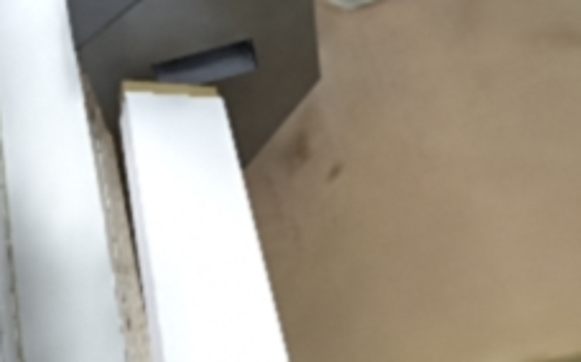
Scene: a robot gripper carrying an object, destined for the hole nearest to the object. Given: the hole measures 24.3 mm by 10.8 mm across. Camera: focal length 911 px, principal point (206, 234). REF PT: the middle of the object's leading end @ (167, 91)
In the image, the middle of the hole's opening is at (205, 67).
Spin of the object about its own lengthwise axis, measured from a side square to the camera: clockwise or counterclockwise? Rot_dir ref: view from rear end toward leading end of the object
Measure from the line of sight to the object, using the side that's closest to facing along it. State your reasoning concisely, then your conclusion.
Across its leading end, its midline runs from (120, 87) to (213, 94)
Square to the camera, that would run from (120, 100) to (214, 82)
So it's rolled about 19° clockwise
Final answer: Clockwise
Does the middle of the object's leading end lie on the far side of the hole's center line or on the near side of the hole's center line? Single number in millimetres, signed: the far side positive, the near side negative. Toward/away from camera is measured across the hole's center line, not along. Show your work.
Leading end at (167, 91), hole at (205, 67)
Gap along the axis ≈ 3.4 mm
Pushed straight in, it lands at (165, 80)
Its miss has a component of 3.3 px to the far side
Scale that way ≈ 2.85 px/mm
Offset = 3.3 / 2.85 = 1.2 mm
Final answer: 1.2
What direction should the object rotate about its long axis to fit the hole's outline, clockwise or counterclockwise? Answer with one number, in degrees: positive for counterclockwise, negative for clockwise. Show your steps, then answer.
Across its leading end, its midline runs from (120, 87) to (213, 94)
Matched to the hole, that would run from (121, 102) to (214, 79)
So it's rolled about 23° clockwise
Final answer: 23
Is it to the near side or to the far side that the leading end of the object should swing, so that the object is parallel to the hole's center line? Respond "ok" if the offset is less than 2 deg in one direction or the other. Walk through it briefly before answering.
If it were straight, the object would be seen about 49° from end-on
It's seen about 40° from end-on
Its rear end leans 49 - 40 = 9° to the near side, so its leading end points to the far side
Final answer: Near side
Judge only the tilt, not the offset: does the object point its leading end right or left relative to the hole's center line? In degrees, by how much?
Right, 1 deg
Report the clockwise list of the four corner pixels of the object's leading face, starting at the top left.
(121, 79), (216, 86), (211, 102), (118, 95)
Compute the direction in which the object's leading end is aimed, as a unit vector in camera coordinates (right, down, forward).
[-0.15, -0.74, 0.65]
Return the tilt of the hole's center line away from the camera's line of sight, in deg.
48 deg
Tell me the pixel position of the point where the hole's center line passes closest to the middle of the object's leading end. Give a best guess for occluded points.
(207, 77)
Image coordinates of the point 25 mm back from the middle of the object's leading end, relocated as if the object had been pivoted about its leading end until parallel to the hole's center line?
(187, 175)
